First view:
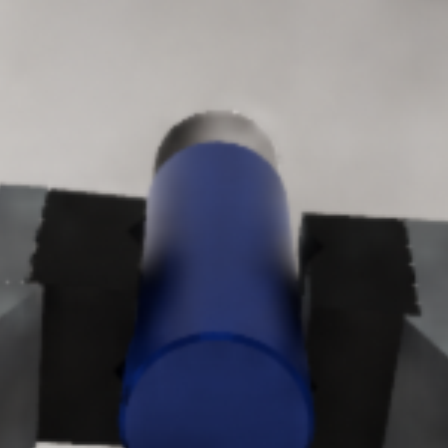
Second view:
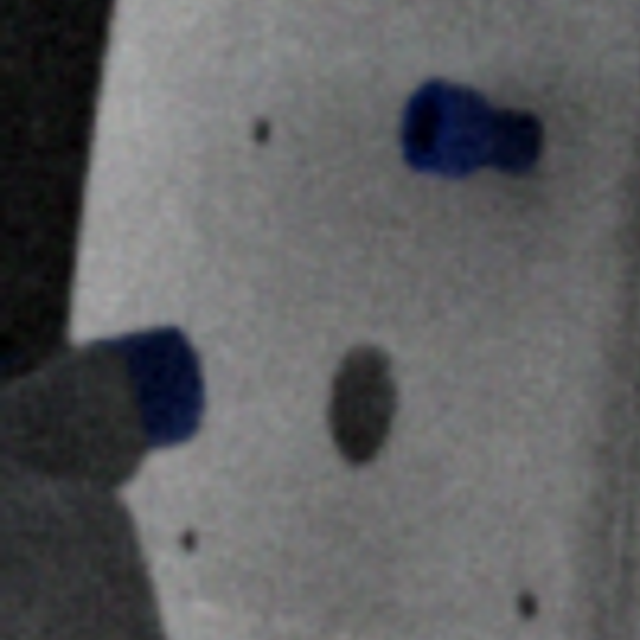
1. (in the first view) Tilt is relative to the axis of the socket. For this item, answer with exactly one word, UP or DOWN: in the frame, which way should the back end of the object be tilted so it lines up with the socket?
UP
